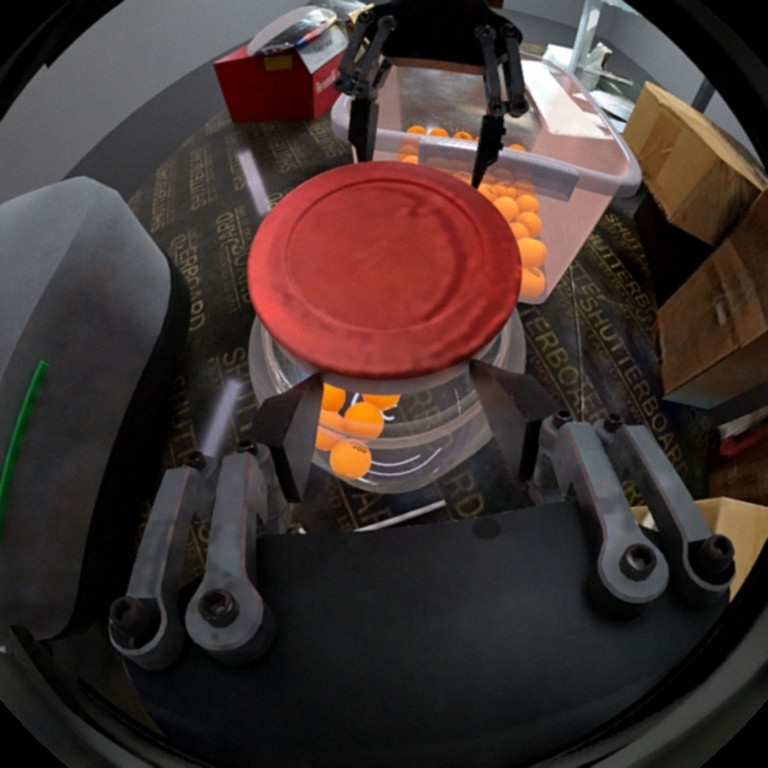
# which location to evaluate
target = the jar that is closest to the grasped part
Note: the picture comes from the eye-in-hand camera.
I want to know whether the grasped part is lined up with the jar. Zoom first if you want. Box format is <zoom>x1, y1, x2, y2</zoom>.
<zoom>110, 170, 570, 630</zoom>
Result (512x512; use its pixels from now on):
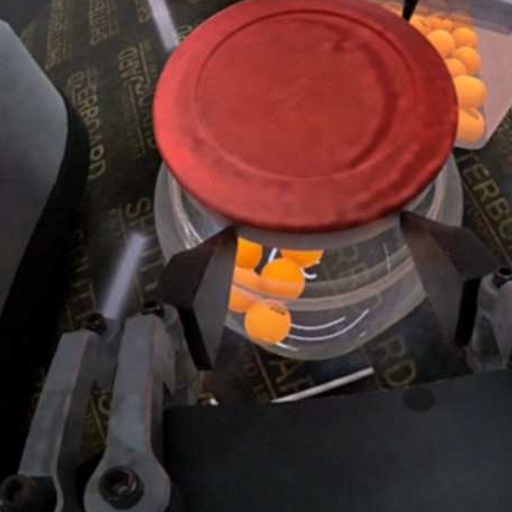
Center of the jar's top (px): x=306, y=149
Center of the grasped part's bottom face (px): x=305, y=111
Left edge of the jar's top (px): x=168, y=158
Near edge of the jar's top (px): x=311, y=292
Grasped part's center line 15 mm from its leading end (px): x=305, y=91
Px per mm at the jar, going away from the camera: 1.7
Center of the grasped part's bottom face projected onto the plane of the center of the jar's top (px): x=306, y=134
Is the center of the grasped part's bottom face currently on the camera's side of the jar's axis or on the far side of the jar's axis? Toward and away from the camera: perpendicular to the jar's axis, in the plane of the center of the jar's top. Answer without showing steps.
Far side
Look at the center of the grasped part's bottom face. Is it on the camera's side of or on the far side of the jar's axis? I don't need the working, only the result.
Far side
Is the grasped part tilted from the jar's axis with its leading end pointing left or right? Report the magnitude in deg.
Left, 1 degree
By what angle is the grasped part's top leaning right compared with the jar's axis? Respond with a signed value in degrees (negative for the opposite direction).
1
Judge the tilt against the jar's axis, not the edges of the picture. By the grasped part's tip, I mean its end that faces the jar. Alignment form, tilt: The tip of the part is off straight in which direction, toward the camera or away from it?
The tip is off straight by 4° away from the camera.
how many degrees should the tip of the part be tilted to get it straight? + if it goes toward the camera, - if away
+4°
